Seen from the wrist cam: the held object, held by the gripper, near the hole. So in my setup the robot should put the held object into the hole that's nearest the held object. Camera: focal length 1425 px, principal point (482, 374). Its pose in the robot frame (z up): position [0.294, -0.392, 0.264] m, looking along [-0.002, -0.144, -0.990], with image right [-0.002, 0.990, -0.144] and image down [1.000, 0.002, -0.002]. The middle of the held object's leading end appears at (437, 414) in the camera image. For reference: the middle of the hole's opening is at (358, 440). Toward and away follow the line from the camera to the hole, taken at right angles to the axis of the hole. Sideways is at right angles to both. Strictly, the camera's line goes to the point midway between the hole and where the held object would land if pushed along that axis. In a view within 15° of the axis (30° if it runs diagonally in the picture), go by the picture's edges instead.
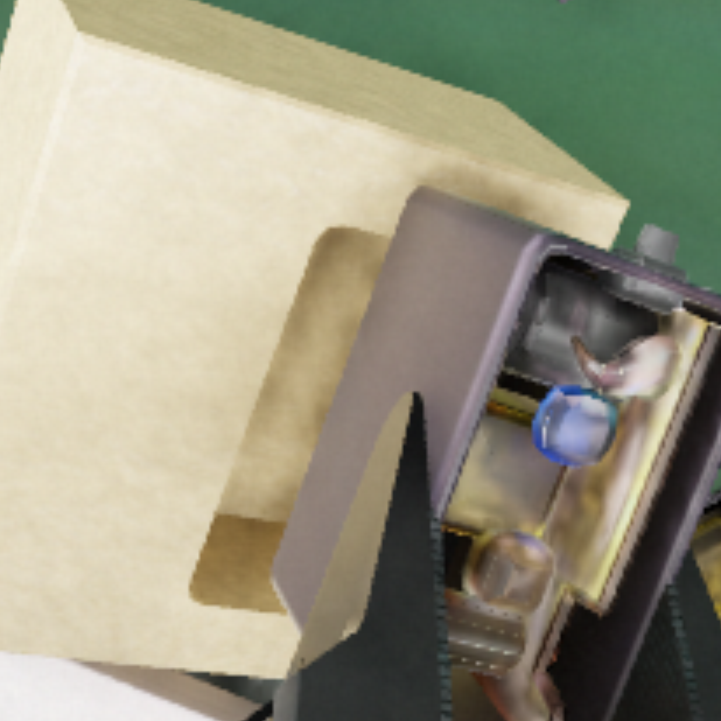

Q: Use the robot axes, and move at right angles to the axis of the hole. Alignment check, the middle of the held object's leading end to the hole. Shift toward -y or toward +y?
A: -y
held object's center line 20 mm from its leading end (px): (495, 464)
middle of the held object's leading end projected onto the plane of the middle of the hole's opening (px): (413, 381)
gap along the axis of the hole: 8.6 mm
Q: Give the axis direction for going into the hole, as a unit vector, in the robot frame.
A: [-0.44, -0.48, -0.76]
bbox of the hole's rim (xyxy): [182, 219, 536, 627]
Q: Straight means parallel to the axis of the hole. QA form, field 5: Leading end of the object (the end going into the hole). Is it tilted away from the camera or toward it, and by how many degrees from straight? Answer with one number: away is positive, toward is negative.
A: 12.5°
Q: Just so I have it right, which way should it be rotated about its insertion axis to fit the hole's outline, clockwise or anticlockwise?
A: Anticlockwise
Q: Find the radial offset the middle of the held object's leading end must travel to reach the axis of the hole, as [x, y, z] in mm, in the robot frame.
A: [7.2, -6.9, 0.1]
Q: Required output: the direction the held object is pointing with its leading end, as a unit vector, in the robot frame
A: [-0.23, -0.46, -0.86]
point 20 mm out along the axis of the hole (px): (410, 527)
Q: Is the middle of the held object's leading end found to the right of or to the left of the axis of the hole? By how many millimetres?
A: 9.6 mm right
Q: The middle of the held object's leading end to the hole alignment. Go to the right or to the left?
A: left
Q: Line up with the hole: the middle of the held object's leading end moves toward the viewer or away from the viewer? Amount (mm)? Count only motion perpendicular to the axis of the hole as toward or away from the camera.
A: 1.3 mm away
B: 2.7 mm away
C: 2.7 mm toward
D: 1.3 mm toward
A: B
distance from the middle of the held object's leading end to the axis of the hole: 10.0 mm
